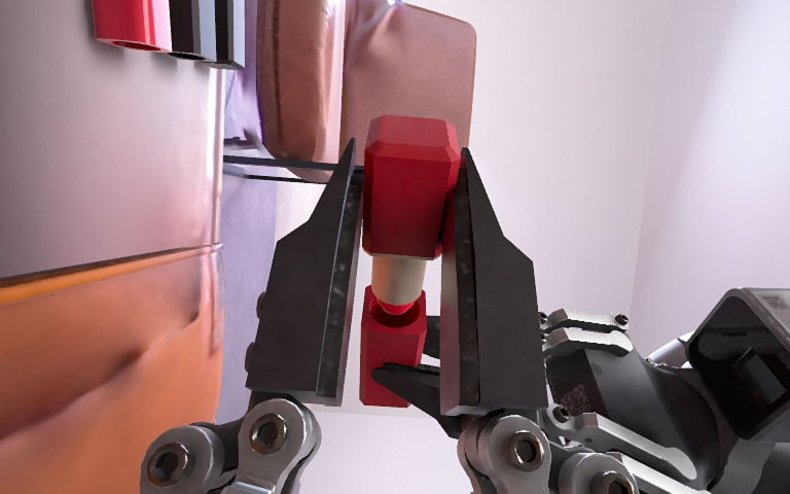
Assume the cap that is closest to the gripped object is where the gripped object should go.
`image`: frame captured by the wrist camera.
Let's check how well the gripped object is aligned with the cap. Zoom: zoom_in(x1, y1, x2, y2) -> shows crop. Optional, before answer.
zoom_in(310, 170, 490, 350)
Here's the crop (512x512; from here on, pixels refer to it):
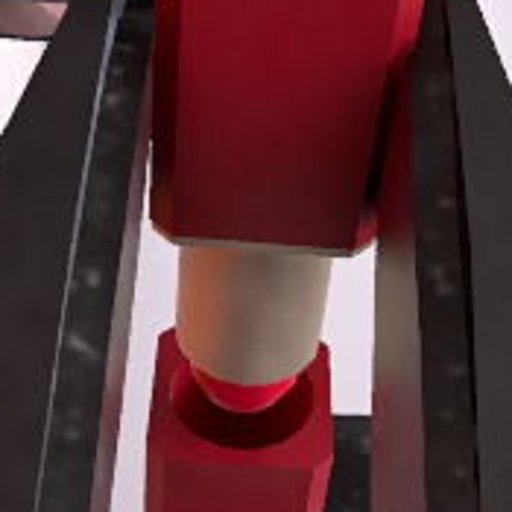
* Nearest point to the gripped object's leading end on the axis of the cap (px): (243, 378)
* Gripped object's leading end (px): (241, 390)
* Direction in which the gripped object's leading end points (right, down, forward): [-0.07, 0.77, 0.63]
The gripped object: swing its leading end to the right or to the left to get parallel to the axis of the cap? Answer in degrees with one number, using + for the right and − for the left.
0
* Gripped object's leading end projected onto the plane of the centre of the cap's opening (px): (240, 404)
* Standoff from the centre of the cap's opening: 2 mm
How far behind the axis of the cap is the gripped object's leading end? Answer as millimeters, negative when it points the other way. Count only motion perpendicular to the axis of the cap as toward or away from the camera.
-2
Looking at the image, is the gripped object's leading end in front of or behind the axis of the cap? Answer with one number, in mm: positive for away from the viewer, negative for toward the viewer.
-2
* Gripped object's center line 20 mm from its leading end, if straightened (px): (255, 258)
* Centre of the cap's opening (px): (242, 392)
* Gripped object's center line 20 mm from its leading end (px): (255, 257)
